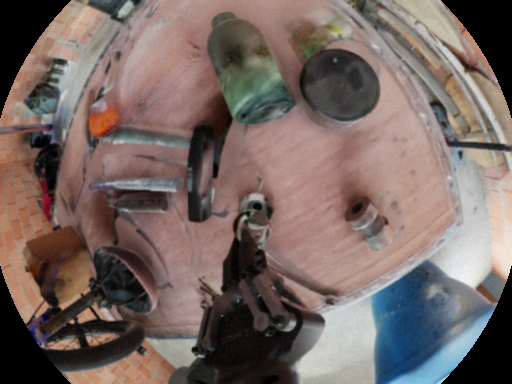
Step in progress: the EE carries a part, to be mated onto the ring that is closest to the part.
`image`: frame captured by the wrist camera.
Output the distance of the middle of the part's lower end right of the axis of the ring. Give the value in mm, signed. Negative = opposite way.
-0.1
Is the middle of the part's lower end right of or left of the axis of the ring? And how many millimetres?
0.1 mm left
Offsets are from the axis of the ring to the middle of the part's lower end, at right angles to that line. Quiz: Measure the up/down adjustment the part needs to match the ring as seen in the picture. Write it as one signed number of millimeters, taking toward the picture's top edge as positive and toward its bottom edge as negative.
+14.1 mm
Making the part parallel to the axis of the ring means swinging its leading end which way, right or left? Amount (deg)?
1 degree left
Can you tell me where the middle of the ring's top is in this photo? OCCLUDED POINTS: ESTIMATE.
(255, 212)
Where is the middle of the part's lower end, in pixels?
(253, 226)
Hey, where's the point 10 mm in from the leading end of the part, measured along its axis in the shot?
(250, 229)
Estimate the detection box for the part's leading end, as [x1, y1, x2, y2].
[236, 209, 271, 244]
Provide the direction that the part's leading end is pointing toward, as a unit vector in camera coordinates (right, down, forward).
[0.27, -0.10, 0.96]
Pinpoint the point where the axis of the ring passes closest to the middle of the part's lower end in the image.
(253, 214)
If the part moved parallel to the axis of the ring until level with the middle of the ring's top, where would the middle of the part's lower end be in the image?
(255, 225)
